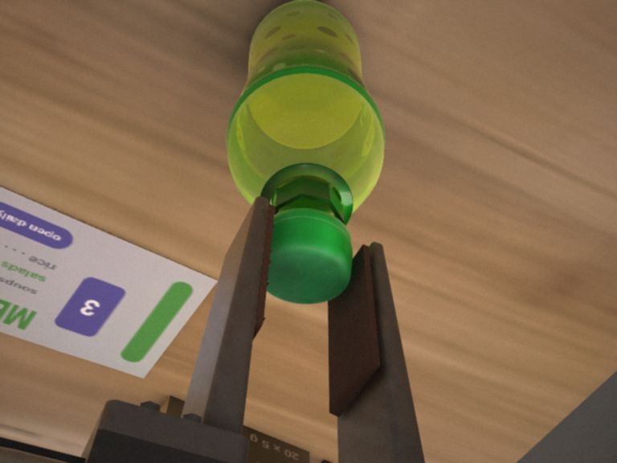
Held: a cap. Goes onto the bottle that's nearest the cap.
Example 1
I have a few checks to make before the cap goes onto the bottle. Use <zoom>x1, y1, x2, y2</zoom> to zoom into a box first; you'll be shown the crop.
<zoom>240, 140, 390, 290</zoom>
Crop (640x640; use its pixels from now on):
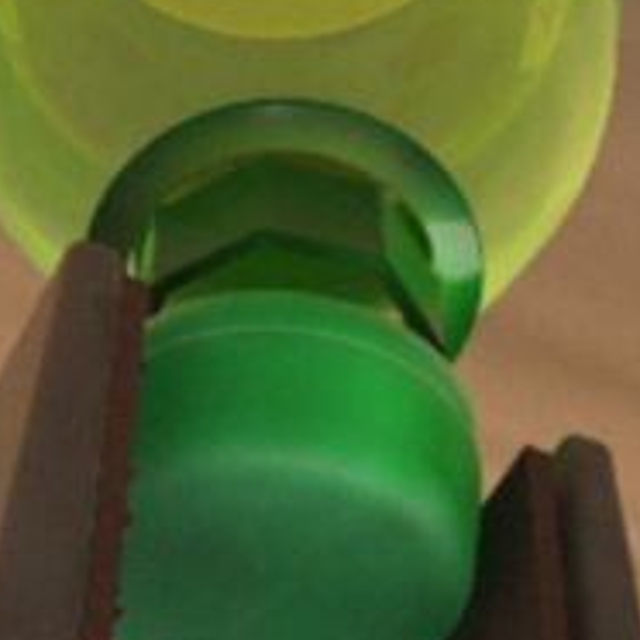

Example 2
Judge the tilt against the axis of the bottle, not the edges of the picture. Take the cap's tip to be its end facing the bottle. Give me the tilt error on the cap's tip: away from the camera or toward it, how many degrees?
Toward the camera, 14.1°

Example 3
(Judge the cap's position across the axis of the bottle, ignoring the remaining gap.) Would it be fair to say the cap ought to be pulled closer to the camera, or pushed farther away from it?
pulled

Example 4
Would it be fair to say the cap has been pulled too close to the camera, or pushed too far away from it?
pushed

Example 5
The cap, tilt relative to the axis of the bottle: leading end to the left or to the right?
Right

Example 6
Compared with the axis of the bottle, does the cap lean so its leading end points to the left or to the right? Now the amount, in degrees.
Right, 4.5°

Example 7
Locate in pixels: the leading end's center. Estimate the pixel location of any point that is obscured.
(281, 428)

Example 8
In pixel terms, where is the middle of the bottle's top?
(282, 369)

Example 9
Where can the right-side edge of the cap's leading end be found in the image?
(477, 438)

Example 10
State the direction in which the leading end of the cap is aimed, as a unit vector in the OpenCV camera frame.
[0.07, -0.72, 0.69]

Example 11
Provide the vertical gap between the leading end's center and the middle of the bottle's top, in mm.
5 mm

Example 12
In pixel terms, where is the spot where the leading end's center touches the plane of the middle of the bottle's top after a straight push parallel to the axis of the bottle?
(280, 390)
